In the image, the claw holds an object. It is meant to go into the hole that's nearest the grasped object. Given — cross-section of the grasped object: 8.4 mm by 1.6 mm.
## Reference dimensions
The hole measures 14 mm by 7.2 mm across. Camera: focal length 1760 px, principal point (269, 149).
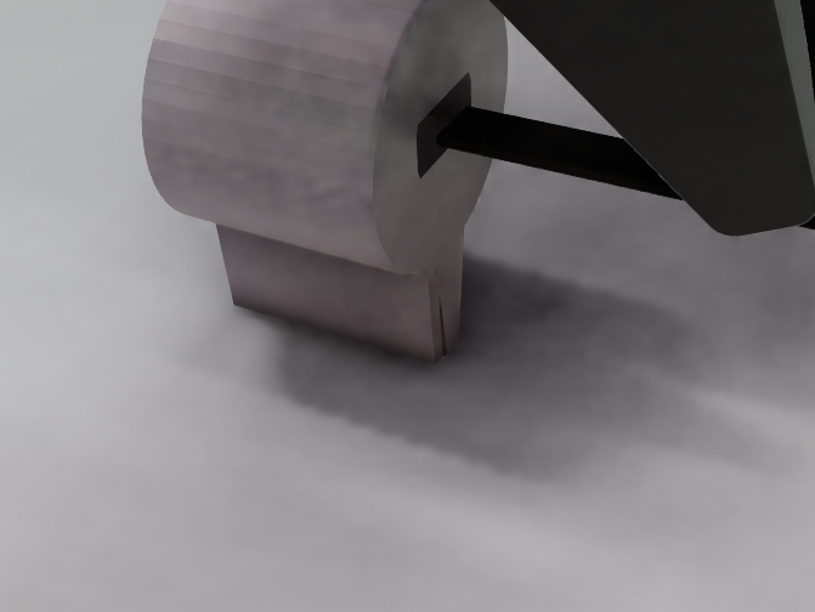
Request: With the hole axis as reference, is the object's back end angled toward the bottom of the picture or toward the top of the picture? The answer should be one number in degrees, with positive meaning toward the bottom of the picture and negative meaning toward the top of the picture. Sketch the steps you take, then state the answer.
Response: Leading end at (450, 125)
20 mm back along its center line: (619, 161)
If it were straight, that would be at (617, 163)
The difference has a component of 1.6 px toward the top of the picture
At about 9.21 px/mm, that's 1.6 / 9.21 = 0.2 mm
Its back end leans asin(0.2 / 20) = 1° that way, so its leading end points toward the bottom of the picture
=> -1
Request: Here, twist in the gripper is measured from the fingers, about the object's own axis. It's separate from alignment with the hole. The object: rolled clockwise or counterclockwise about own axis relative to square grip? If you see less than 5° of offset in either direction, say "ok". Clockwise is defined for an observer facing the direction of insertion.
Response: counterclockwise
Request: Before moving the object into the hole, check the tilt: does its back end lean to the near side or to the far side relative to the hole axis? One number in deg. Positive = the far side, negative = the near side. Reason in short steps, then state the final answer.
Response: If it were straight, the object would be seen about 67° from end-on
It's seen about 69° from end-on
Its back end leans 69 - 67 = 2° to the far side, so its leading end points to the near side
=> +2
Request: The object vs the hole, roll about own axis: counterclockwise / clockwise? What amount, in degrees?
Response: 5° clockwise
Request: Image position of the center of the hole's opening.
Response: (444, 124)
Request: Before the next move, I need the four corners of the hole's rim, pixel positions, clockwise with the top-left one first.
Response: (470, 69), (471, 122), (418, 181), (415, 126)
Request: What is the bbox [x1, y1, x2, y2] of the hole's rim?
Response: [415, 69, 471, 181]
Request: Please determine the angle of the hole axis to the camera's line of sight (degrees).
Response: 67
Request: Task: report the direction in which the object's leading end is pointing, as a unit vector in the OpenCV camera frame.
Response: [-0.87, -0.21, 0.45]
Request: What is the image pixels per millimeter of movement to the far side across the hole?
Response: 3.4
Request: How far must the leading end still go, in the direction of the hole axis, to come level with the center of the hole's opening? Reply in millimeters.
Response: 0.8 mm
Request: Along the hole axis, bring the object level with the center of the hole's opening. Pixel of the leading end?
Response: (444, 123)
